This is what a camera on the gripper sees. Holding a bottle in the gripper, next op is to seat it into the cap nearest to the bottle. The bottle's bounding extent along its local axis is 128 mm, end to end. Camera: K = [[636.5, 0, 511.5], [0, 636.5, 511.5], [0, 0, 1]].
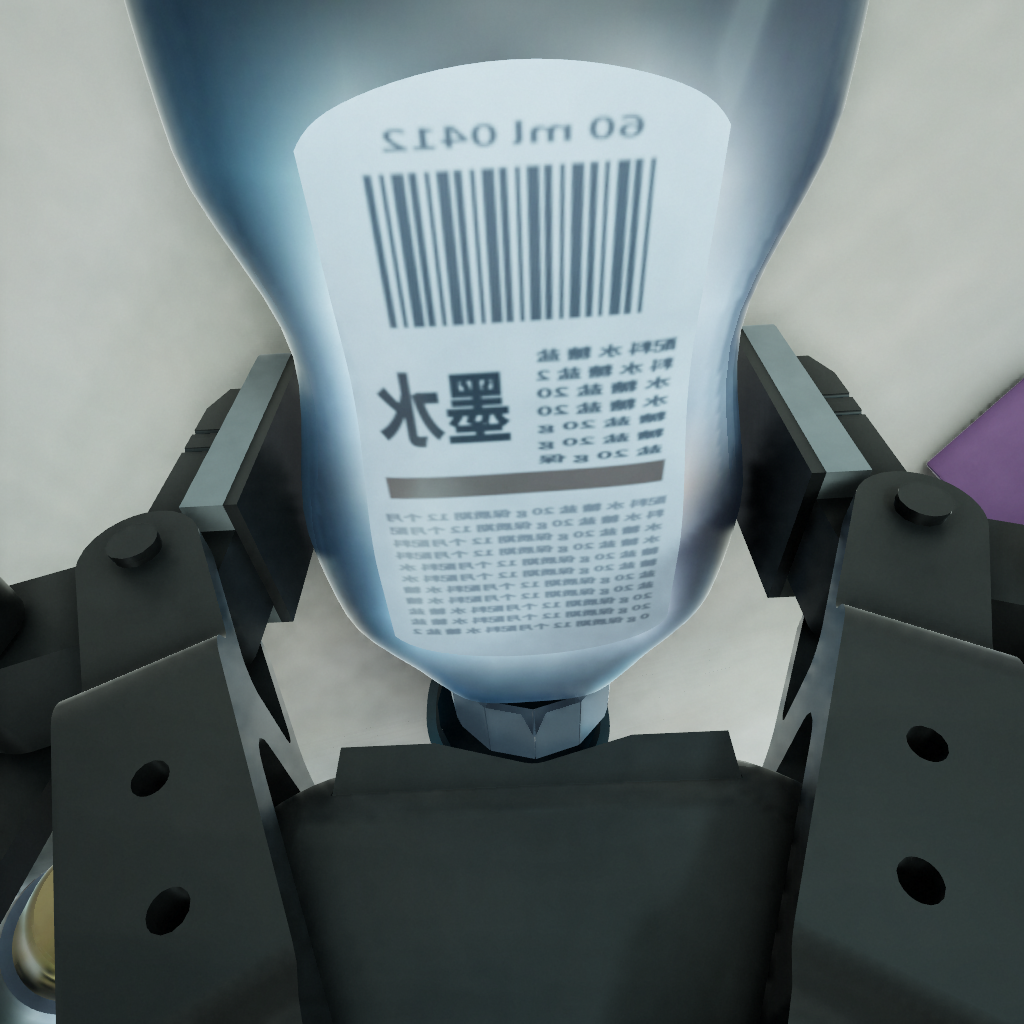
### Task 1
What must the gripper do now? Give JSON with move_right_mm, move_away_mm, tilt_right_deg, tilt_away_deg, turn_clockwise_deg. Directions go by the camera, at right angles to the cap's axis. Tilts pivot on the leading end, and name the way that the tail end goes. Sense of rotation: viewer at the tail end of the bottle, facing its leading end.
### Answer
{"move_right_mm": -2.0, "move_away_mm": -3.5, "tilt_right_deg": 5, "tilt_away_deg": 6, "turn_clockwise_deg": 0}
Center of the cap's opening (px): [518, 704]
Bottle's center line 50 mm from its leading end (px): [522, 511]
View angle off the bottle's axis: 33°
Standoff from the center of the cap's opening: 3.8 mm
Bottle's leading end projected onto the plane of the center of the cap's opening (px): [528, 692]
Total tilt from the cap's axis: 8°
